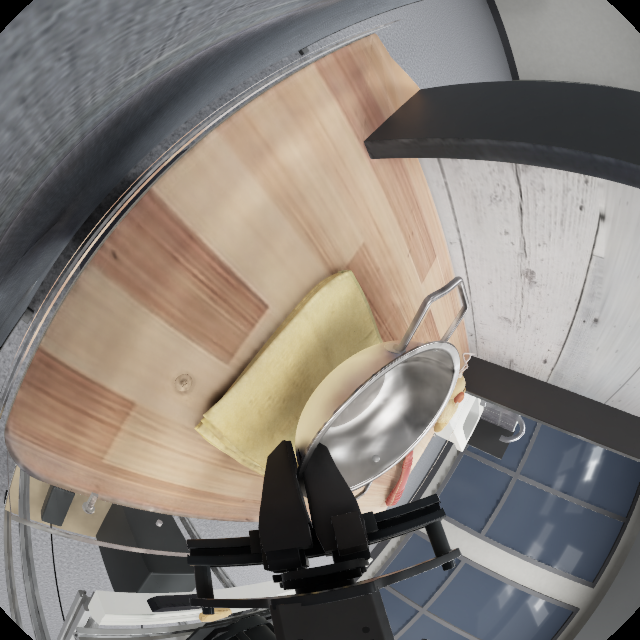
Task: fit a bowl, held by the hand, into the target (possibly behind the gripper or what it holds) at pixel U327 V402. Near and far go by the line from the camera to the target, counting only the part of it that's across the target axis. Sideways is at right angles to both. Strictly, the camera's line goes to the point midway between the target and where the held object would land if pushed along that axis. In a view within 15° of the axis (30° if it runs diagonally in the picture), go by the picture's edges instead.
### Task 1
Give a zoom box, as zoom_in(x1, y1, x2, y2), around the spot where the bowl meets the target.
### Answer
zoom_in(120, 170, 480, 530)
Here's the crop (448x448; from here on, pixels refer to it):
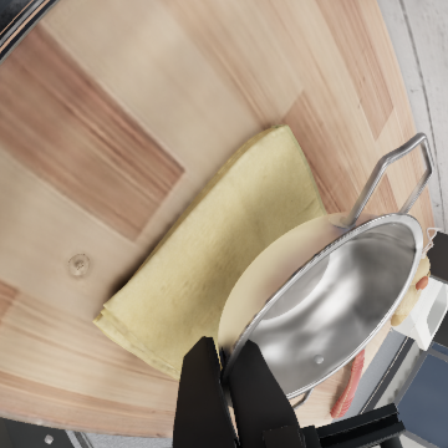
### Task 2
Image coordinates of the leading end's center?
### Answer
(287, 279)
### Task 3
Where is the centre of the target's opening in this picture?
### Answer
(257, 289)
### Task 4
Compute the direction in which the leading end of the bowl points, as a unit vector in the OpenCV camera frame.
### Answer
[-0.53, -0.47, 0.71]
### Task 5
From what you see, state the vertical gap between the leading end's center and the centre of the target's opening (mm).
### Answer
10.1 mm
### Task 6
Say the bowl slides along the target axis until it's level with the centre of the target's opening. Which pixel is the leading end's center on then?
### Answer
(270, 269)
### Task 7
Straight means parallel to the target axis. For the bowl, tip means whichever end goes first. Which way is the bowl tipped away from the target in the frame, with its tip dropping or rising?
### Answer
rising
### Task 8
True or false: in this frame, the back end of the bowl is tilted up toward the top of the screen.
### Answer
False
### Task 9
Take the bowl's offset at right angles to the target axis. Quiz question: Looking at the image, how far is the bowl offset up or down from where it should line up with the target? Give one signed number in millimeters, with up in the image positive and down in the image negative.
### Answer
+10.2 mm
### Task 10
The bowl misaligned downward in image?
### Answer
No
